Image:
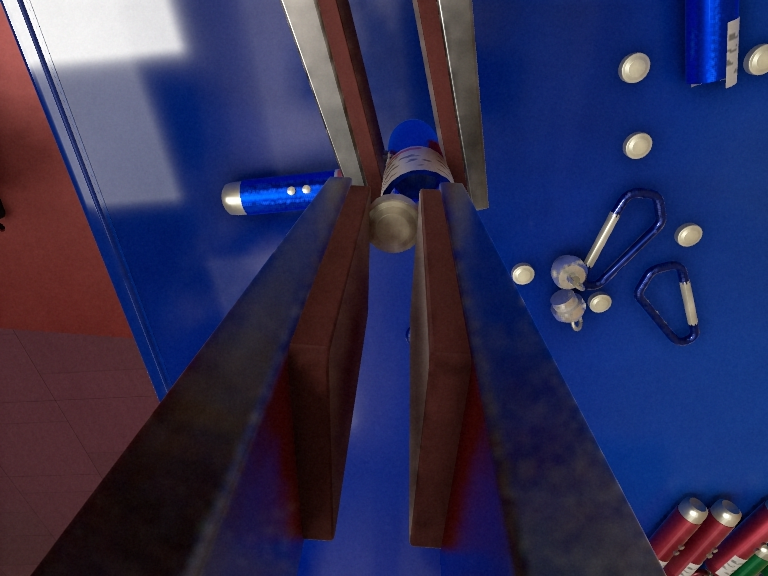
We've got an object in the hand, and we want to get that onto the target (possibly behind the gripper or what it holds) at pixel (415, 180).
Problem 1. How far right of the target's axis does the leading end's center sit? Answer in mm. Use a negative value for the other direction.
-3.8

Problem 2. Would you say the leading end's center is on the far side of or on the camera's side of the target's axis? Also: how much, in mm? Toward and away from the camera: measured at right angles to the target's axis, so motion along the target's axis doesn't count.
camera's side, 0.5 mm

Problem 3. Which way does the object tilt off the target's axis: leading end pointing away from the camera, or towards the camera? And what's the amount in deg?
towards, 3 degrees
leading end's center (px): x=393, y=219
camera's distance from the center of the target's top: 9.5 cm
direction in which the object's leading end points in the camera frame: [0.05, -0.53, 0.84]
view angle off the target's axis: 16 degrees
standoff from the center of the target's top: 23.3 mm
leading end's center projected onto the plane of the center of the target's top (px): x=396, y=178
